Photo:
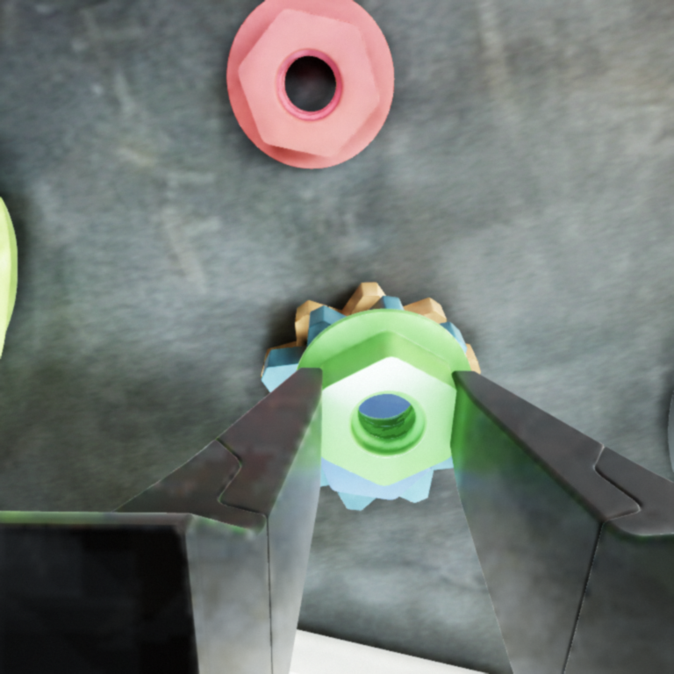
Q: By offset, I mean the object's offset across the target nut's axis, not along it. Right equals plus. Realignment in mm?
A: -2.8 mm
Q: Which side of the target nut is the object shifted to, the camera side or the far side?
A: The camera side, 16.1 mm.
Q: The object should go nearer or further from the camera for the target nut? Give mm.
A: Further, 16.1 mm.
